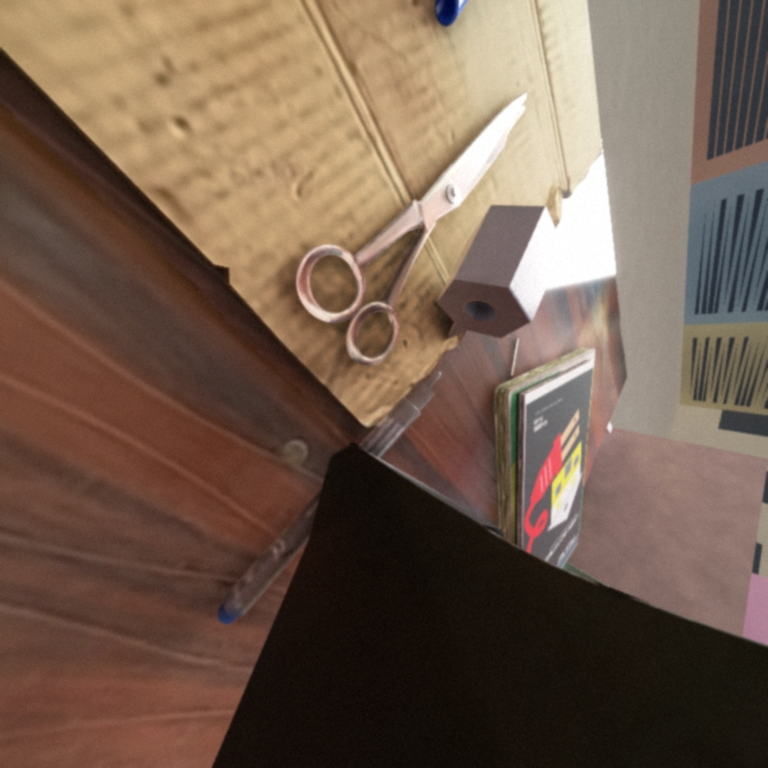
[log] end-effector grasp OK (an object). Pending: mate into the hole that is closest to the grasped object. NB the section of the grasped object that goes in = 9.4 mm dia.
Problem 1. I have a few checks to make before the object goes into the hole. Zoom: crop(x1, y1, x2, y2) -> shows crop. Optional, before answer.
crop(360, 290, 610, 540)
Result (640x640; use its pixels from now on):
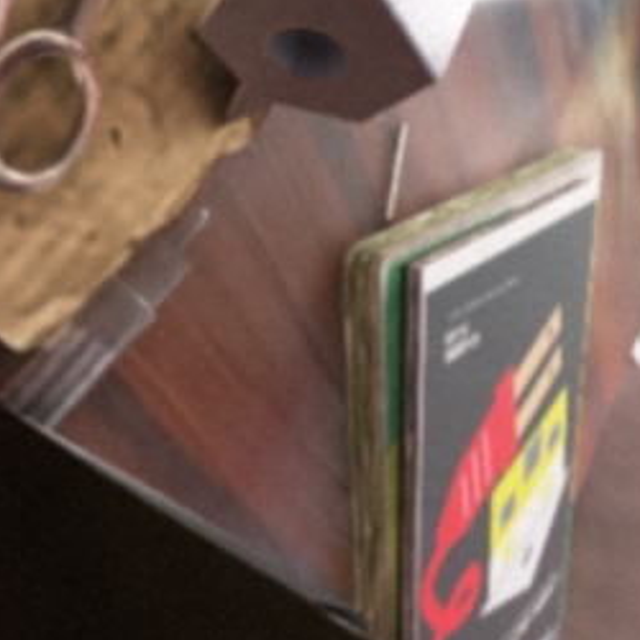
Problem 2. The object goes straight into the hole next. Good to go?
No. Tilt the object's rear end 16 degrees to the right and 4 degrees toward the viewer, pivoting on its leading end. Move the object 4 mm to the right. Then slide it straight in.
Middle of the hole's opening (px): (307, 55)
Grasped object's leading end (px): (204, 210)
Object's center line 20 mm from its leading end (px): (116, 310)
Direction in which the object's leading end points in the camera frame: [0.67, -0.74, 0.07]
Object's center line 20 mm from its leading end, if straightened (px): (147, 330)
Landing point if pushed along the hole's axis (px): (283, 45)
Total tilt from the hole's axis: 16 degrees
